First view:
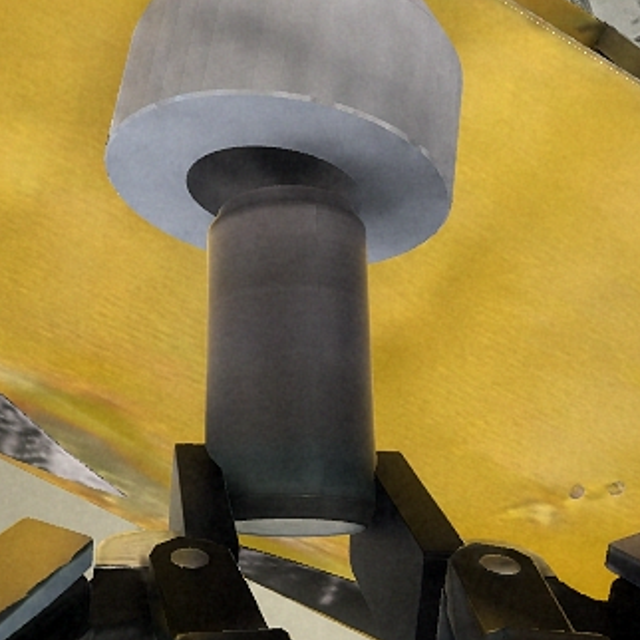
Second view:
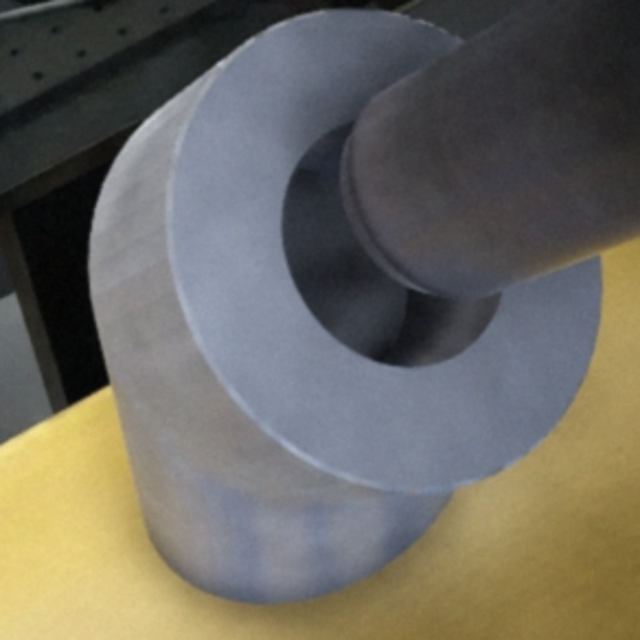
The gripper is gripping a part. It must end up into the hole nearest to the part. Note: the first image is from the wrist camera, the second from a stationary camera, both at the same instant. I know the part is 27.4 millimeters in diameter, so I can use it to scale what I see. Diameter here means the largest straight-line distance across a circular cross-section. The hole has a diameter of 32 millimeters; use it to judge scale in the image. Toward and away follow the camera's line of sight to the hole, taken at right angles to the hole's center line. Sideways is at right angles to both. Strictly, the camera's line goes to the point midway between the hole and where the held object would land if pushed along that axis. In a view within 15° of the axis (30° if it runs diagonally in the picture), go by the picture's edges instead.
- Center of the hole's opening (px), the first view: (273, 194)
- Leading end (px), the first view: (285, 214)
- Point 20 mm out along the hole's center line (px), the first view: (256, 295)
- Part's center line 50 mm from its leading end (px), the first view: (290, 502)
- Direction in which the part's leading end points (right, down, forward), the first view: [0.02, -0.94, 0.33]
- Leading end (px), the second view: (417, 201)
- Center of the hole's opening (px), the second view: (396, 240)
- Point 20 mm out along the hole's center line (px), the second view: (501, 197)
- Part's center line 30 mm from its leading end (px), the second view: (621, 102)
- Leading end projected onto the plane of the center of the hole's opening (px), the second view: (393, 211)
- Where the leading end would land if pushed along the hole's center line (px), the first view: (289, 189)
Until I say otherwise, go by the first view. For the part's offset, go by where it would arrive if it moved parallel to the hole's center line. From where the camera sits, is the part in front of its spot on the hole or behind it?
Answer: in front
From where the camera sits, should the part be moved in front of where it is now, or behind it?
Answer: behind
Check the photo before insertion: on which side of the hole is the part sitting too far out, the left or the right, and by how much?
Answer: The right, 3 mm
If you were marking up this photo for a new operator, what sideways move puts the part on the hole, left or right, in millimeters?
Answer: Left, 3 mm
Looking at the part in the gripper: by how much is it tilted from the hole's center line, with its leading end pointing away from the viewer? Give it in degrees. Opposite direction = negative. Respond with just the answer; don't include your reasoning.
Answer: -3
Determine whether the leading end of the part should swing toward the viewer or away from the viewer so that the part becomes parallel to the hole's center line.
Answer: Away
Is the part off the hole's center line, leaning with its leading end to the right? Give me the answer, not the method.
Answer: No
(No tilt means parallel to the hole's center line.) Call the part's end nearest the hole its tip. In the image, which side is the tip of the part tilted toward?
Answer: Left
